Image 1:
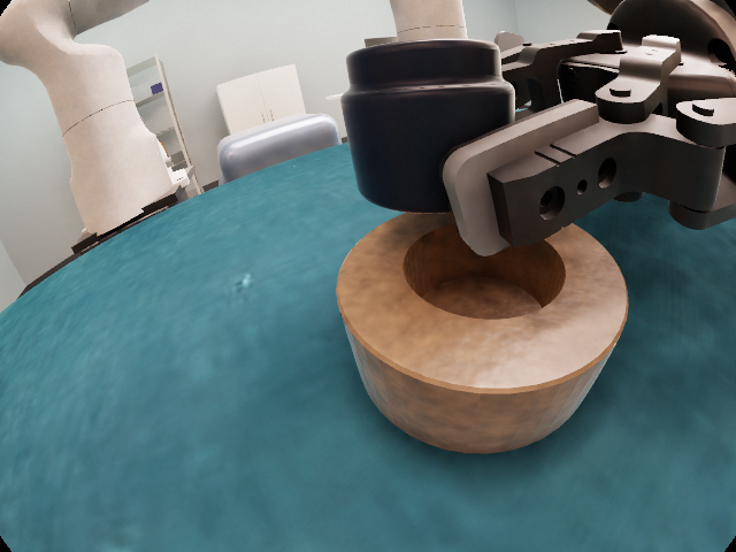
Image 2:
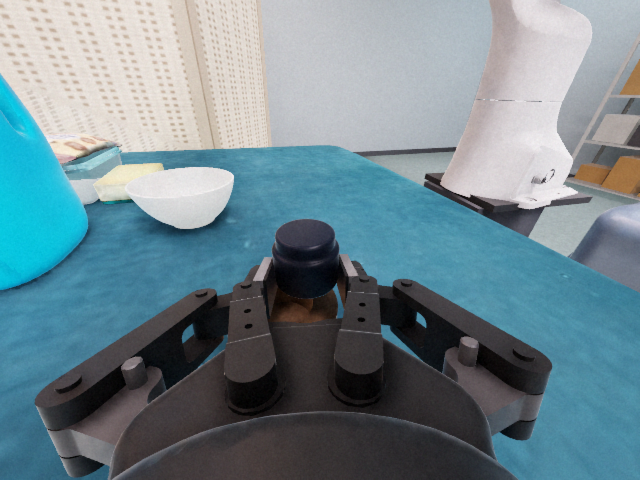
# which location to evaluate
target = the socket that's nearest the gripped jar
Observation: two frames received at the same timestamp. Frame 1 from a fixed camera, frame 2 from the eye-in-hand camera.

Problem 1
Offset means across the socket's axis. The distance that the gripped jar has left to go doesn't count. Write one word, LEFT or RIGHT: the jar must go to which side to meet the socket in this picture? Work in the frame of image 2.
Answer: LEFT
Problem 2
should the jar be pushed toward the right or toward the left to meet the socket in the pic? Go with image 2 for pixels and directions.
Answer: toward the left
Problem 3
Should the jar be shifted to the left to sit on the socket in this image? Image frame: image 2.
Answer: Yes
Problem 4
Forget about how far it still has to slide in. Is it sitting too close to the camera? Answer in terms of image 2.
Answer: No
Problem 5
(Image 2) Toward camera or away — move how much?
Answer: 4.3 mm toward the camera.
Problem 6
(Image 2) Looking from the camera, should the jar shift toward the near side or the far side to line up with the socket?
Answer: Near side
